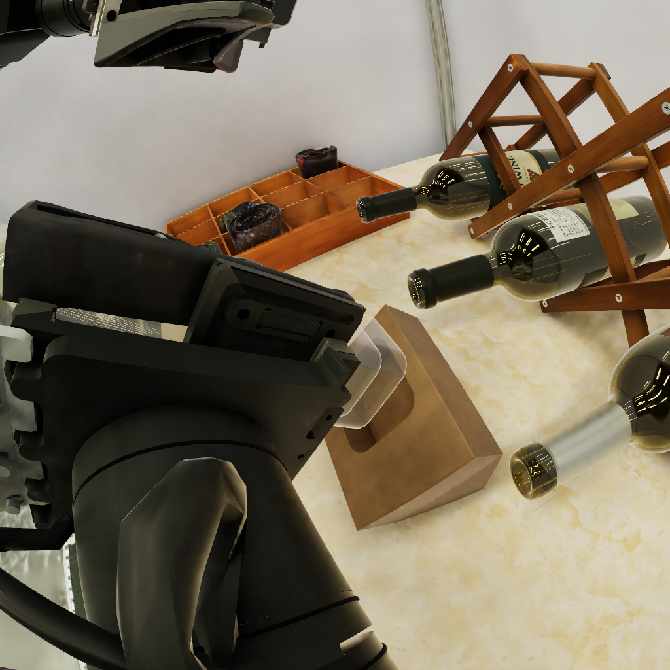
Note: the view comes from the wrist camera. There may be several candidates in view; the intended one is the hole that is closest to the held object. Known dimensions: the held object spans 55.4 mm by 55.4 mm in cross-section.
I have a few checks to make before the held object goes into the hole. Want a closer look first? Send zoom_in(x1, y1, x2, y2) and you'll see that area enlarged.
zoom_in(270, 270, 520, 520)
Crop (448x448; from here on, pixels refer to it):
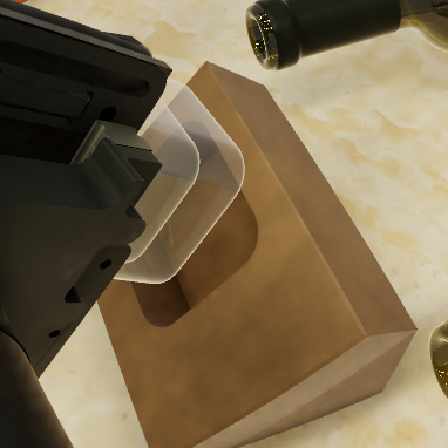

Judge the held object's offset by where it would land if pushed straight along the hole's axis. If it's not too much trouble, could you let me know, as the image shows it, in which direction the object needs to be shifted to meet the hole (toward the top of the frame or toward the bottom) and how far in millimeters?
Toward the bottom of the frame, 13.9 mm

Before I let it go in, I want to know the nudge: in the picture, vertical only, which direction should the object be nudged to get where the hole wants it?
Down
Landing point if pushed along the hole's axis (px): [185, 185]

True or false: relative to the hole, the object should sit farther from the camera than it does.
True

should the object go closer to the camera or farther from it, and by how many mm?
farther from the camera, 1.7 mm

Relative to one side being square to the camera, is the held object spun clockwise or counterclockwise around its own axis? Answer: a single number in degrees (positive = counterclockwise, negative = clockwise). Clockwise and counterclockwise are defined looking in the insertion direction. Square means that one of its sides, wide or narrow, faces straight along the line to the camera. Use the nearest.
-31

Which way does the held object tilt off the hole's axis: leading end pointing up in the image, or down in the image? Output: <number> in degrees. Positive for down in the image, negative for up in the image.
+2
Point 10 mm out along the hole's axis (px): [153, 220]
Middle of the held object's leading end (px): [175, 182]

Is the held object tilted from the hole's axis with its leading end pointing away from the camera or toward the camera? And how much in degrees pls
Toward, 4°

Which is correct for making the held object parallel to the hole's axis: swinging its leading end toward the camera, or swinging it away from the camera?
Away
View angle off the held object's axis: 50°
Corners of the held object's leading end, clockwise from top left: [183, 80], [258, 171], [165, 292], [111, 191]
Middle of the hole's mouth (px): [175, 224]

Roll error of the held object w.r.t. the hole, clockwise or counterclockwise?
Counterclockwise

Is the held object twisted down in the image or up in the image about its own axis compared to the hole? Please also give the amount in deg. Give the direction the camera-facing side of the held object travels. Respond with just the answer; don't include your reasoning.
Up, 10°
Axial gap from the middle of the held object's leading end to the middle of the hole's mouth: 5.3 mm
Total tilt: 4°
